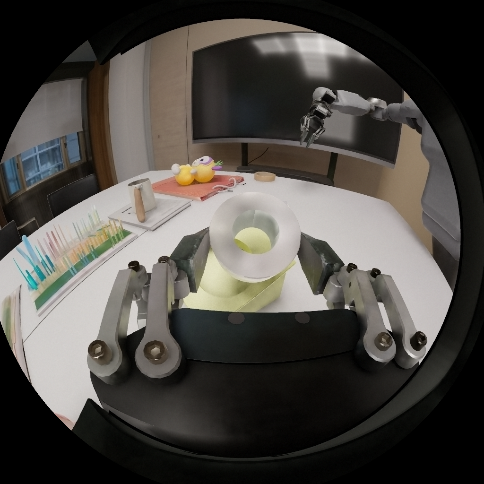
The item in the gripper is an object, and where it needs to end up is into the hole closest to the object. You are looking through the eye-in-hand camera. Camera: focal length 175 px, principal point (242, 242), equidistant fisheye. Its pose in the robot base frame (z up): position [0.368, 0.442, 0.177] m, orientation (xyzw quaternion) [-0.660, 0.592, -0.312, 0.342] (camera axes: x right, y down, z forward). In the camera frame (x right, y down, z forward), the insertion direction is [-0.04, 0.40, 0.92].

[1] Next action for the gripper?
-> Swing the object's tail end 6° away from the camera, pivoting on its leading end. Move the object 2.5 cm left and 0.9 cm toward the camera. Then push it straight in.

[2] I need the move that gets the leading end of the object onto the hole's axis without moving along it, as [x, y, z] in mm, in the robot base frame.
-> [-10.3, 24.3, -3.8]

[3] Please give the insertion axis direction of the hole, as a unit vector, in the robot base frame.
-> [0.52, 0.09, -0.85]

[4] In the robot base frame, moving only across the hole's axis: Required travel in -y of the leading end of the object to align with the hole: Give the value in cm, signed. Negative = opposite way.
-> -2.4
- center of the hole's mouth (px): (223, 265)
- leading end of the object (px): (252, 245)
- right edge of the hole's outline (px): (255, 266)
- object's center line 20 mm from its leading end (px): (254, 237)
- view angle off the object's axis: 17°

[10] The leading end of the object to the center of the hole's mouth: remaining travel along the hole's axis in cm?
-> Unclear at this size: probably 2.1 to 3.9 cm. A closer look would help.
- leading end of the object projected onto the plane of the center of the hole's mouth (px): (249, 257)
